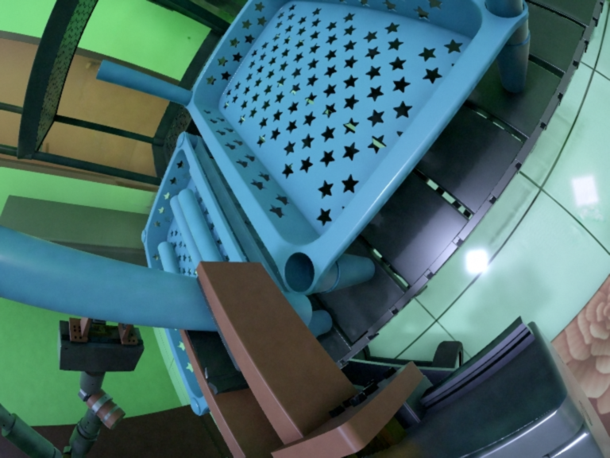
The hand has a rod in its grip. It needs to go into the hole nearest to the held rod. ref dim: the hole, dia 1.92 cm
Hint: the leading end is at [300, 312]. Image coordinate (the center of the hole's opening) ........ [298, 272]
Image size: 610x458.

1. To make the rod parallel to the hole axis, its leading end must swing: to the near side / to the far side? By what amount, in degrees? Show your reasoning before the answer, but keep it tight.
If it were straight, the rod would be seen about 43° from end-on
It's seen about 49° from end-on
Its back end leans 49 - 43 = 6° to the far side, so its leading end points to the near side
Answer: far side, 6°

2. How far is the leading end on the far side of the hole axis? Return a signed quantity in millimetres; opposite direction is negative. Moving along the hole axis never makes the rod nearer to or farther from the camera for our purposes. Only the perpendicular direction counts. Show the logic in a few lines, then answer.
Leading end at [300, 312], hole at [298, 272]
Gap along the axis ≈ 3.7 mm
Pushed straight in, it lands at [305, 311]
Its miss has a component of 2.6 px to the near side
Scale that way ≈ 1.57 px/mm
Offset = 2.6 / 1.57 = 1.7 mm
Answer: -1.7

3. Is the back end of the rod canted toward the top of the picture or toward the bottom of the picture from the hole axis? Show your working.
Leading end at [300, 312]
50 mm back along its center line: [195, 304]
If it were straight, that would be at [202, 328]
The difference has a component of 24.3 px toward the top of the picture
At about 2.83 px/mm, that's 24.3 / 2.83 = 8.6 mm
Its back end leans asin(8.6 / 50) = 10° that way, so its leading end points toward the bottom of the picture
Answer: up

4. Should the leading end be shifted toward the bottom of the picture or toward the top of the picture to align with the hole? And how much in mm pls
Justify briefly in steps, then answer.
Leading end at [300, 312], hole at [298, 272]
Gap along the axis ≈ 3.7 mm
Pushed straight in, it lands at [305, 311]
Its miss has a component of 39.6 px toward the bottom of the picture
Scale that way ≈ 2.08 px/mm
Offset = 39.6 / 2.08 = 19.0 mm
Answer: up, 19.0 mm

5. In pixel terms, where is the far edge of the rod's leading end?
[288, 313]

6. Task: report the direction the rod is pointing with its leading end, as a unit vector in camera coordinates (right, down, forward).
[0.74, 0.23, 0.63]
